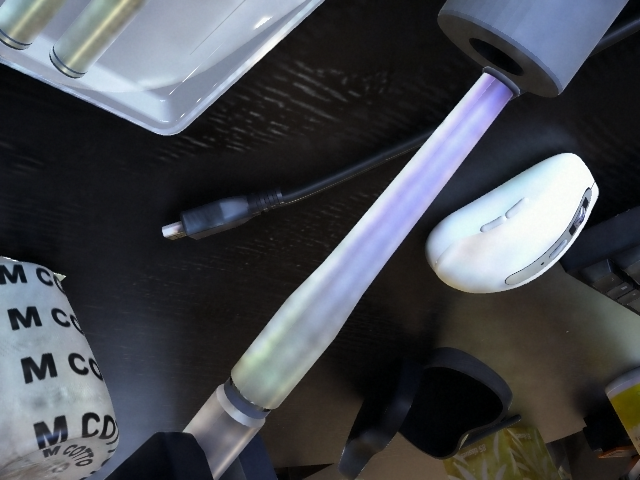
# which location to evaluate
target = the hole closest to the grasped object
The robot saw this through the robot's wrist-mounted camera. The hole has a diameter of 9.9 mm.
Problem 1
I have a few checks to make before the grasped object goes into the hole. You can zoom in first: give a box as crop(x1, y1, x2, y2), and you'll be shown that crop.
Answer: crop(340, 0, 640, 300)
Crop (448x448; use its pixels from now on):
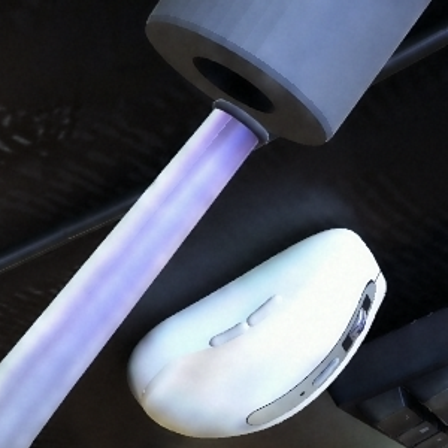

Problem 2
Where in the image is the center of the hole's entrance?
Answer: (233, 85)

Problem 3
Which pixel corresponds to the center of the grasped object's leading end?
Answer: (243, 118)

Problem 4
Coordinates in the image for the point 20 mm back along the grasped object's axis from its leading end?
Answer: (106, 288)

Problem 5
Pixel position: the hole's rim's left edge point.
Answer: (192, 58)

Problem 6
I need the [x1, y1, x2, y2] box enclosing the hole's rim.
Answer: [192, 56, 275, 113]

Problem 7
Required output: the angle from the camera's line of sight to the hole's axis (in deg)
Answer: 77

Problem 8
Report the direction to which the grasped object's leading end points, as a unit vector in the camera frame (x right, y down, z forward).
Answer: [0.60, -0.77, -0.20]

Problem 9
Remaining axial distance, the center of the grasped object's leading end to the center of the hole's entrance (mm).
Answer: 4.0 mm

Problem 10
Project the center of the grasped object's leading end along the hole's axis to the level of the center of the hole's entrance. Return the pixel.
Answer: (269, 81)

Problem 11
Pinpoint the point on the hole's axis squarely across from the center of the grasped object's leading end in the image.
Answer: (210, 118)

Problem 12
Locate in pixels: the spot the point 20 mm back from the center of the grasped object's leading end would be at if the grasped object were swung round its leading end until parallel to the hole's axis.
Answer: (117, 297)

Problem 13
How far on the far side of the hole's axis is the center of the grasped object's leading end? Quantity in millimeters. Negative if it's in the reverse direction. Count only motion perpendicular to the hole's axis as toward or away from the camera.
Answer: -9.1

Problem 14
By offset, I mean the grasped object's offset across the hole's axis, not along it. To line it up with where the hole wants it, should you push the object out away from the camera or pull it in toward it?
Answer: Push out

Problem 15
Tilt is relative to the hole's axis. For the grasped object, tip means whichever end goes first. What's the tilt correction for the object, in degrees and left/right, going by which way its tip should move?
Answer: 4° left
